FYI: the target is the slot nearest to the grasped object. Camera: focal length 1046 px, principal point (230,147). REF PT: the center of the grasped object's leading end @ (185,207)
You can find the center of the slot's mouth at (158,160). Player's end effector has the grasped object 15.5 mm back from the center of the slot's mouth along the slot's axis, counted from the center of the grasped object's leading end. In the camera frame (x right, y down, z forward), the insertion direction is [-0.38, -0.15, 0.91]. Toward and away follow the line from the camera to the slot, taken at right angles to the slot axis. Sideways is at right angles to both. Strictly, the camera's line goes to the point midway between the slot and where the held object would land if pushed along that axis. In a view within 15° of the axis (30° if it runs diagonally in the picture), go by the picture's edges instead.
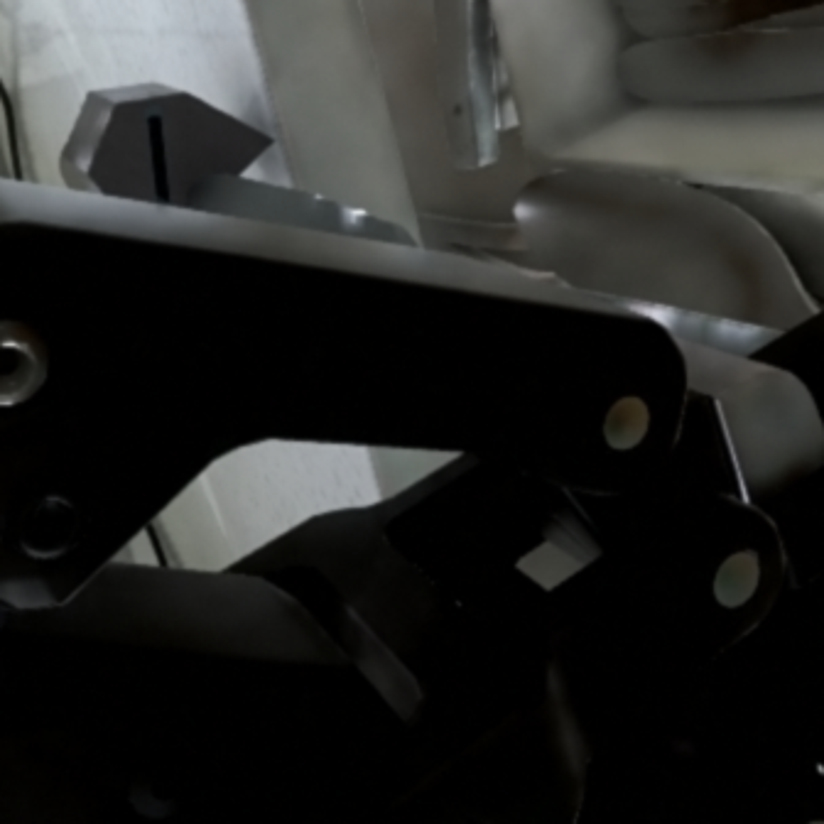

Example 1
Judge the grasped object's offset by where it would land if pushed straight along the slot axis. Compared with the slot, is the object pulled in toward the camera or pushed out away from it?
Pushed out
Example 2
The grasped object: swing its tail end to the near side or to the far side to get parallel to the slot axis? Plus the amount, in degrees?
Near side, 3°
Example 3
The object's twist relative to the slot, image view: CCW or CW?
CW
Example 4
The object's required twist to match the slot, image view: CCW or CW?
CCW
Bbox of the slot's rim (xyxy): [147, 114, 170, 206]
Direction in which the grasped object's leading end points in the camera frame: [-0.46, -0.09, 0.88]
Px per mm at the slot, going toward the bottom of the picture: 3.6
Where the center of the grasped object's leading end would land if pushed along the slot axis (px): (166,196)
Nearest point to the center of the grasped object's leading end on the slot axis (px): (177,170)
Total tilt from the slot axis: 6°
